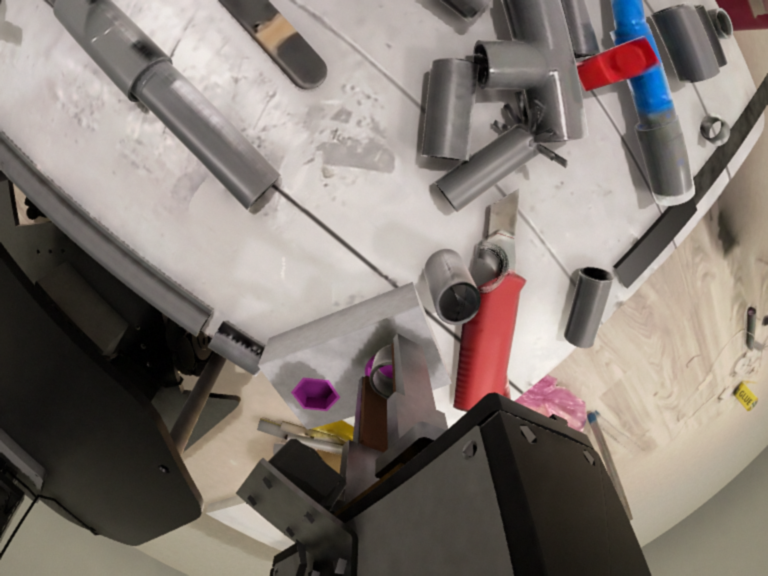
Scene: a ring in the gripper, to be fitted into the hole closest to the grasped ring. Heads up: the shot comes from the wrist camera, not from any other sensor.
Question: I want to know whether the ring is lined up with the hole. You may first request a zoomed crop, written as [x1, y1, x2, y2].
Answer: [320, 280, 460, 420]
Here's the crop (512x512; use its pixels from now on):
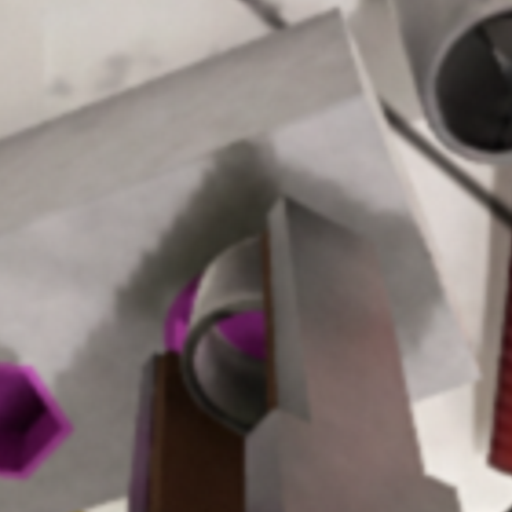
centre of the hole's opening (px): (260, 328)
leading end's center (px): (281, 303)
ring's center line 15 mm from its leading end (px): (267, 361)
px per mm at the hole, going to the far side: 4.6
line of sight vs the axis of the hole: 39°
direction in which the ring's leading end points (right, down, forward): [0.16, -0.37, 0.91]
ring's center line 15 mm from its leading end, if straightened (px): (289, 366)
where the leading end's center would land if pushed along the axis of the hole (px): (275, 256)
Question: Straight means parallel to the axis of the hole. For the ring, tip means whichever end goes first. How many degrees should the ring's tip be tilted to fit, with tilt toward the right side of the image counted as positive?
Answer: -12°
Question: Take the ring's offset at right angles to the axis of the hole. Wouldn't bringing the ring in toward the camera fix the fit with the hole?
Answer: No
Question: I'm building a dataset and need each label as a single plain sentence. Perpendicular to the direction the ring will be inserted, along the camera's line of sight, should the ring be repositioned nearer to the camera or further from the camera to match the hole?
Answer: It should be repositioned further from the camera.
